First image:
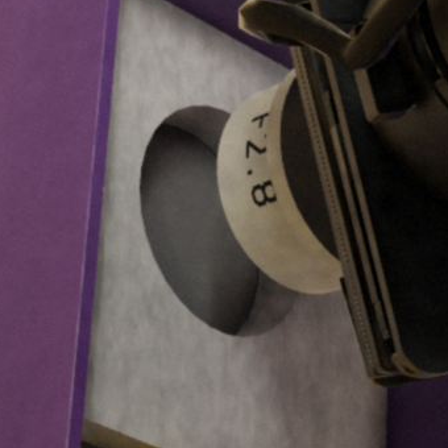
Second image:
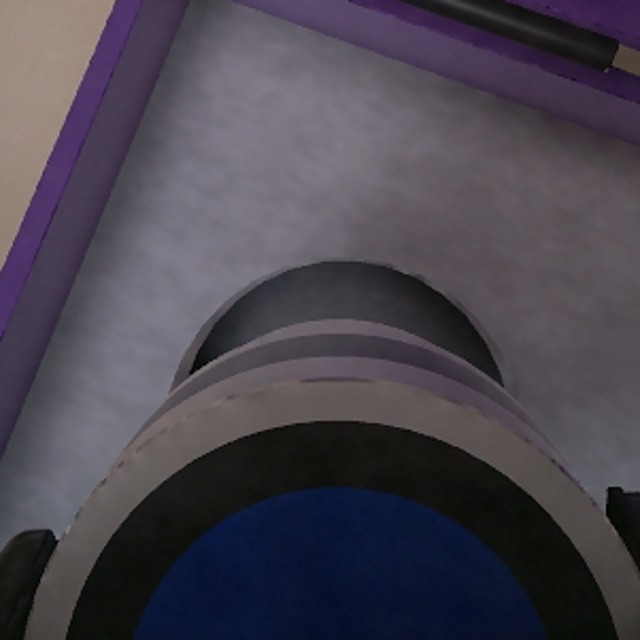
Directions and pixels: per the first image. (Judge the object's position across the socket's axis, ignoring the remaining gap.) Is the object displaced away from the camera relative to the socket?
No
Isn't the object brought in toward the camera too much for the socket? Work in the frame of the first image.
Yes
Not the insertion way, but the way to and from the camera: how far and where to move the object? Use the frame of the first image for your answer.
4.4 mm farther from the camera
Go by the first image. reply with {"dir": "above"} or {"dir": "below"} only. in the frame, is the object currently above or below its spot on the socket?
{"dir": "above"}
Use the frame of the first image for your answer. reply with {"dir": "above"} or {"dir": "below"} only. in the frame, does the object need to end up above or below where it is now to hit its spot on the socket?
{"dir": "below"}
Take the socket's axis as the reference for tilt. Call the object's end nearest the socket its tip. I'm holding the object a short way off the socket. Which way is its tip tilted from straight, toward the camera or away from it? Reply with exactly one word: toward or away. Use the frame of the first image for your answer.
away
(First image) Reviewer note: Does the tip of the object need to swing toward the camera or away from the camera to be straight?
The tip needs to swing 8° toward the camera.
